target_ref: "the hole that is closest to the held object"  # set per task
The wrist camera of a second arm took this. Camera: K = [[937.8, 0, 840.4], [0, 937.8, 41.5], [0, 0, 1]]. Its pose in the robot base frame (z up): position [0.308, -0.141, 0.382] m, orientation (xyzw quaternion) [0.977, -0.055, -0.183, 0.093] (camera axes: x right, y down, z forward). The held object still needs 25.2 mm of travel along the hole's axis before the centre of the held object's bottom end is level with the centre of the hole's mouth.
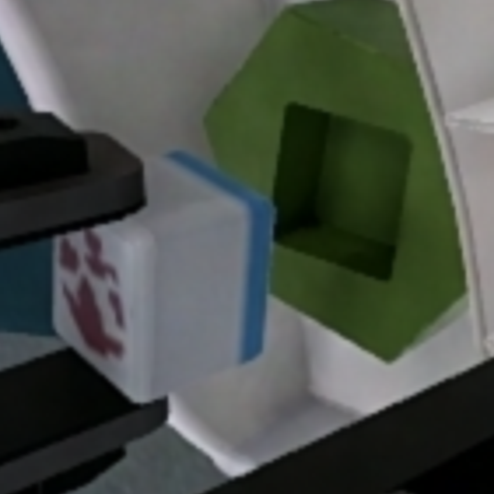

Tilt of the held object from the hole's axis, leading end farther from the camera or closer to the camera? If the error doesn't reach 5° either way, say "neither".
Closer

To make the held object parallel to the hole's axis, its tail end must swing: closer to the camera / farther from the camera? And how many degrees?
10° closer

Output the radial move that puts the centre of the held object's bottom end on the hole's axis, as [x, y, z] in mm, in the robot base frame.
[-3.0, 1.1, 0.0]
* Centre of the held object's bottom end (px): [225, 248]
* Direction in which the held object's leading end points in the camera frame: [0.53, -0.15, 0.83]
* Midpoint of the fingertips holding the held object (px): [84, 289]

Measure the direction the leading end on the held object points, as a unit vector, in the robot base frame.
[0.20, -0.07, -0.98]

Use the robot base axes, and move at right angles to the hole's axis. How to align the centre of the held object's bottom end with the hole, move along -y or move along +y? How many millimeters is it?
1.1 mm +y
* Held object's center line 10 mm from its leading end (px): [157, 269]
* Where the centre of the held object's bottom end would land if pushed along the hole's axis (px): [348, 196]
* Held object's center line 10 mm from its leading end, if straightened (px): [165, 274]

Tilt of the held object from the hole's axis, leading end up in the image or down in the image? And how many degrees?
7° down

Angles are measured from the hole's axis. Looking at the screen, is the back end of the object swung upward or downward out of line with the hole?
upward
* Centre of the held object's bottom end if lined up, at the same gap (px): [211, 242]

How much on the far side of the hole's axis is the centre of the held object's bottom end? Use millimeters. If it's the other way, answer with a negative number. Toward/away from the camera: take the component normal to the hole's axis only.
-2.6

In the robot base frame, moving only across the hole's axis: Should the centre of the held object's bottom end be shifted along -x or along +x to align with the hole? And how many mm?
3.0 mm -x
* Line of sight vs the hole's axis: 53°
